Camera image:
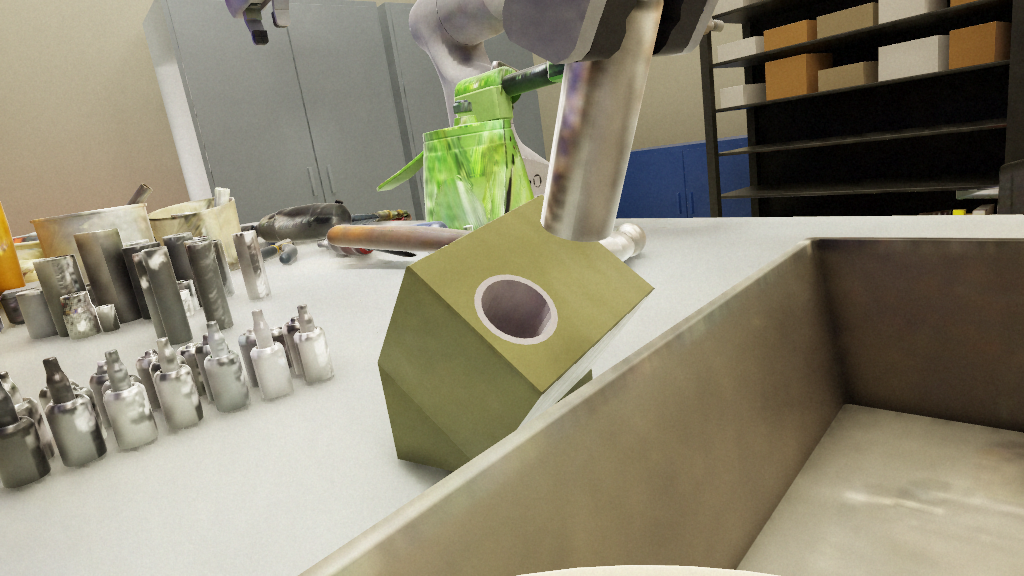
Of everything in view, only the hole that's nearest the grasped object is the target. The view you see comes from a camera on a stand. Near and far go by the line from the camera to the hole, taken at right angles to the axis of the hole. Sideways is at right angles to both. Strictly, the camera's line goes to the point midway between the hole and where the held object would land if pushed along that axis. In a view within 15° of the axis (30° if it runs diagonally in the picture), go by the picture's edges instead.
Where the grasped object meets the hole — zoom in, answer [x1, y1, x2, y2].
[340, 0, 810, 470]
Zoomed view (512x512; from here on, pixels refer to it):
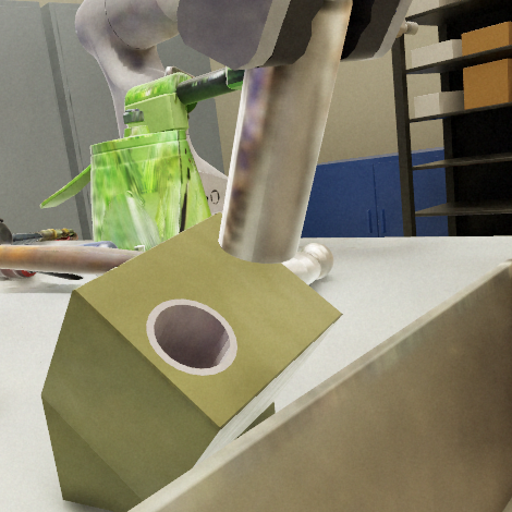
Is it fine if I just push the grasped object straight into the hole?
Not yet. Swing the grasped object's tail end 18° right and 13° to the near side, pivoting on its leading end. Shift the grasped object 3.0 mm left and 7.7 mm to the near side. Then push it straight in.
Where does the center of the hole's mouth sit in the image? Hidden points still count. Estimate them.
(192, 335)
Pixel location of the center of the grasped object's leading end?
(257, 248)
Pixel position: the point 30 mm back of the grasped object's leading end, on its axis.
(283, 106)
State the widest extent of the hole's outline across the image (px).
81 px
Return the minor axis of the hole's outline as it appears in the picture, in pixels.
59 px
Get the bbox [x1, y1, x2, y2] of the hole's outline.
[153, 304, 230, 368]
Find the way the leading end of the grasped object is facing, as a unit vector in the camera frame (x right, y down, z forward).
[-0.12, 0.87, 0.49]
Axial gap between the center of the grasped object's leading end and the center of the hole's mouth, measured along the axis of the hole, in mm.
25.7 mm
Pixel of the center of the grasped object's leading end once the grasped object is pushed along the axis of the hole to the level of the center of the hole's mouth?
(214, 322)
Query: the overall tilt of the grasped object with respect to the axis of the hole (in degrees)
22°
